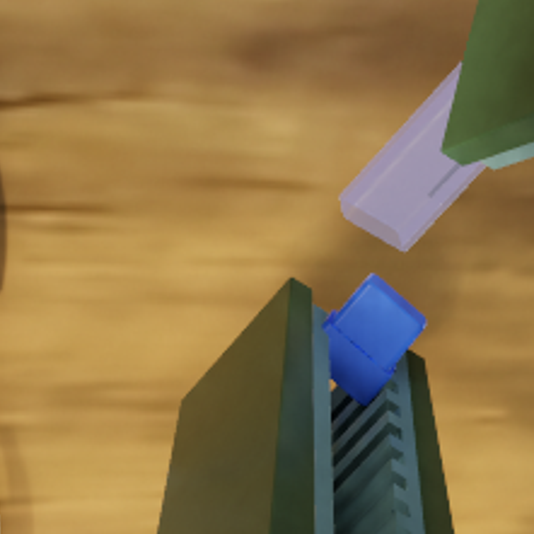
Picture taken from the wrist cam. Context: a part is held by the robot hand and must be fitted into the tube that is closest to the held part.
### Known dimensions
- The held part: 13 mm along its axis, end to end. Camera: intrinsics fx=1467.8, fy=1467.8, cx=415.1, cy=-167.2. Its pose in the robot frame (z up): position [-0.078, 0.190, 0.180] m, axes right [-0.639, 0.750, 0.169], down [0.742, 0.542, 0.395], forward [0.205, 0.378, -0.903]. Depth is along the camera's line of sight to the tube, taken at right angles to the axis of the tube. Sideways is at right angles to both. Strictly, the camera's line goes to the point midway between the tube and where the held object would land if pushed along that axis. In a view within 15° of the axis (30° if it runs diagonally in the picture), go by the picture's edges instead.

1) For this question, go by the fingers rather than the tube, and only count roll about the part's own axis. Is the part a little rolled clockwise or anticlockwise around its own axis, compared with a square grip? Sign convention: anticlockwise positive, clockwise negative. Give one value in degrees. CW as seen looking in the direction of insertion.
+21

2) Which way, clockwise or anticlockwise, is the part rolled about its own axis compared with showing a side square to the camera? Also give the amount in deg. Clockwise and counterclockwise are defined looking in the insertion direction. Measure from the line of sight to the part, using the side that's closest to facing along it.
clockwise, 5°

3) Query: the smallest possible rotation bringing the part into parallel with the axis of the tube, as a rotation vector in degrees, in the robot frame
[0, 6, 0]

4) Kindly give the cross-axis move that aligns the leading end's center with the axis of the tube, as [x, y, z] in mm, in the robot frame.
[0.0, -5.7, -7.3]

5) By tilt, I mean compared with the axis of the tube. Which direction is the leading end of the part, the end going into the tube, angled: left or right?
left

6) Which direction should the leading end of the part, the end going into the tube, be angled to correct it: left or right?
right

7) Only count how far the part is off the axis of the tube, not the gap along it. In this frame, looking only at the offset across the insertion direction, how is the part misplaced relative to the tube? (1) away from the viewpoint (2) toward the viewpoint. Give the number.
2

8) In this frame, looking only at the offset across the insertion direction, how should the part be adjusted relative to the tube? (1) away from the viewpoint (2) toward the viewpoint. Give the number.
1

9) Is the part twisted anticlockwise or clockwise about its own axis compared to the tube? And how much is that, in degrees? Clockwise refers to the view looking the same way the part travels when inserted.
anticlockwise, 29°

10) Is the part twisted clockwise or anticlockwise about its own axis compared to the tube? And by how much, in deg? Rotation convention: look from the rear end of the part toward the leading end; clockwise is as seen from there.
anticlockwise, 29°

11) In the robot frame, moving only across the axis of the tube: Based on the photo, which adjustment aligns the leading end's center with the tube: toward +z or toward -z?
-z

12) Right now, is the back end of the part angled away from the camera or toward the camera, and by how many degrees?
Toward the camera, 5 degrees

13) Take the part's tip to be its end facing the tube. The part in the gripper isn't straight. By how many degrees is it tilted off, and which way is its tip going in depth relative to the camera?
5°, tip away from the camera

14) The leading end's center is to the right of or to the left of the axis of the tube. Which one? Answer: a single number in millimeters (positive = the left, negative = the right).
-9

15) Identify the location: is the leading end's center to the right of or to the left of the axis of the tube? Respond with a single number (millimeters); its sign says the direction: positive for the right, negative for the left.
+9
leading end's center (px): x=398, y=299
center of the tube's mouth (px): x=372, y=224
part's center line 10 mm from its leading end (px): x=349, y=358
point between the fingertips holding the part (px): x=303, y=386
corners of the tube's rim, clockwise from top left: x=341, y=198, x=398, y=231, x=402, y=249, x=345, y=217
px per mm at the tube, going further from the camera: 3.3
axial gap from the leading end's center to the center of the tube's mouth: 3 mm
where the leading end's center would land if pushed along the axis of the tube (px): x=415, y=281
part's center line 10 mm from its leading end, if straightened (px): x=348, y=352
